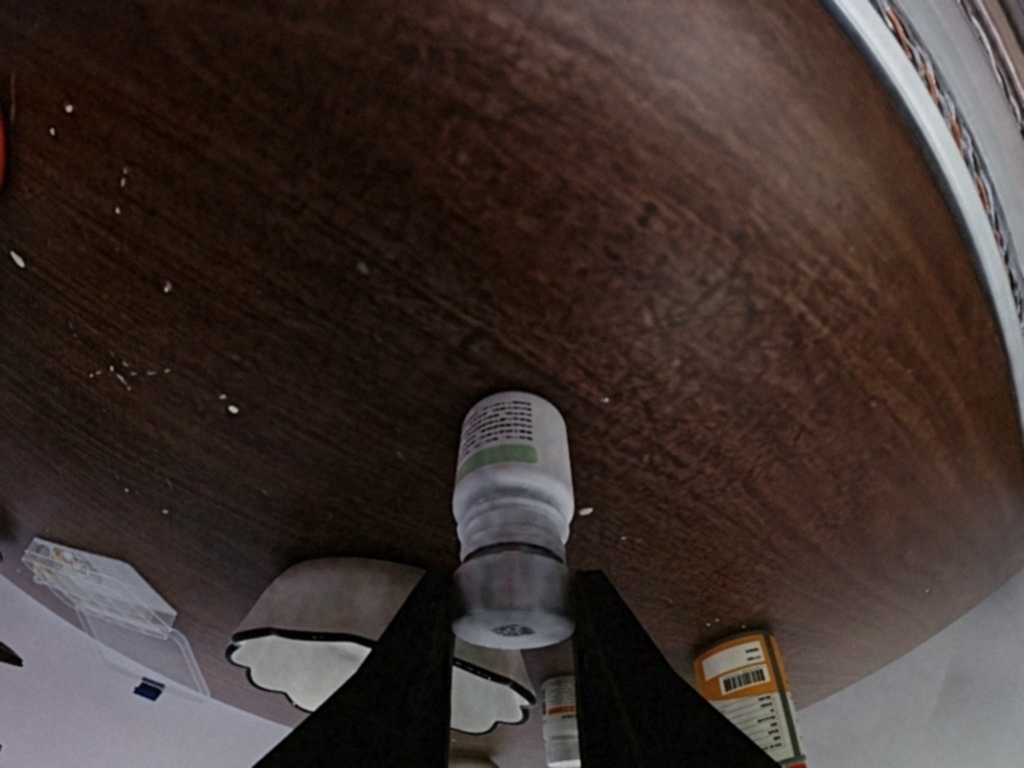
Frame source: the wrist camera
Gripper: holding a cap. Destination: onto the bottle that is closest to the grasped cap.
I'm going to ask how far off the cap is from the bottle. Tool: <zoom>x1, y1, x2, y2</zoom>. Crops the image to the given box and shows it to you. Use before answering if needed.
<zoom>380, 470, 600, 690</zoom>
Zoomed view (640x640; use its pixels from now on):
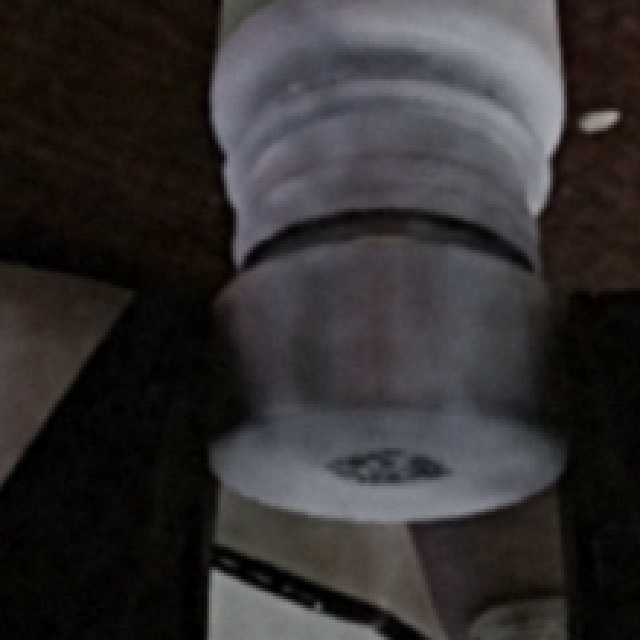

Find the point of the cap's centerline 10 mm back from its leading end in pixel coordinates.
(388, 446)

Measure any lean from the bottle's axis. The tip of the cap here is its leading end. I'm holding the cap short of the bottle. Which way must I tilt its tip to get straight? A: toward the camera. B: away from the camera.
B

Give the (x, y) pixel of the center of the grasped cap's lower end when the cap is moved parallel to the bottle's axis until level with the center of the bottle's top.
(388, 298)

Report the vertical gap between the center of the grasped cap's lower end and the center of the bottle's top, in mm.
2.0

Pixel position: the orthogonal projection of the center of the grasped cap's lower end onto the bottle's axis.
(385, 324)

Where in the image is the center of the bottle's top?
(386, 301)

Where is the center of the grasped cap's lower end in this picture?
(388, 321)

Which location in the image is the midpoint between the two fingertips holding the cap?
(388, 352)

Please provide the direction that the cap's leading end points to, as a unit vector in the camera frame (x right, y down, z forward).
[0.00, -0.65, 0.76]

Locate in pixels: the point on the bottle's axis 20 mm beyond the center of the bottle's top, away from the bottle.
(383, 547)

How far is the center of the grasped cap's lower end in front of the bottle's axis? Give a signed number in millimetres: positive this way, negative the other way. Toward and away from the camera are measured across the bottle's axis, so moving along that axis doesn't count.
0.3

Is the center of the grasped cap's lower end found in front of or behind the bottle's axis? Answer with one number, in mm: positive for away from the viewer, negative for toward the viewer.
-0.3
